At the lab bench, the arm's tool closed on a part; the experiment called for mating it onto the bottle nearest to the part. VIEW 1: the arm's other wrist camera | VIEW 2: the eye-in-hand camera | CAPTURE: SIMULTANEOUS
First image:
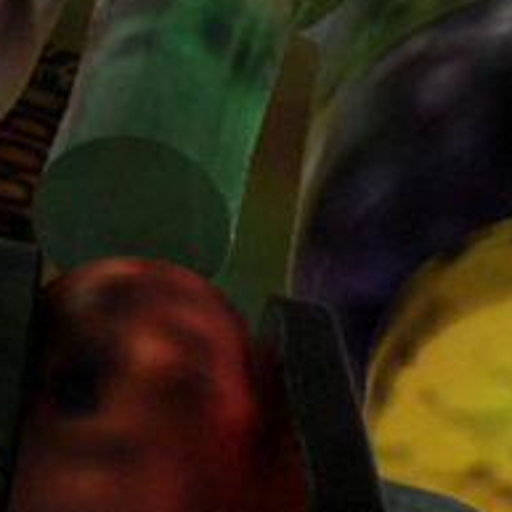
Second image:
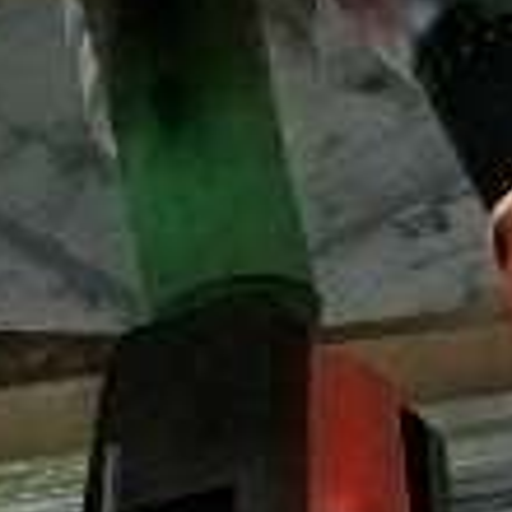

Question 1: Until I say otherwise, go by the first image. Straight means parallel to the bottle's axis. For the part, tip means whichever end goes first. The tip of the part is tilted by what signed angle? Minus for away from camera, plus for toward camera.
-7°
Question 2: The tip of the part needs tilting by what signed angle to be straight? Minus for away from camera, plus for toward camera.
+7°
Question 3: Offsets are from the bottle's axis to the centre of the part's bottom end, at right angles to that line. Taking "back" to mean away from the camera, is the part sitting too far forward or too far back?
too far back
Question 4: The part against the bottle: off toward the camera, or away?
away
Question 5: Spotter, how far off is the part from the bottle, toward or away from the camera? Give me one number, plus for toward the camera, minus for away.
-5.5 mm
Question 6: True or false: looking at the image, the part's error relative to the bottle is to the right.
True
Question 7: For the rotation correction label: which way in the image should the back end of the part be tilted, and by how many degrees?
Left, 7°
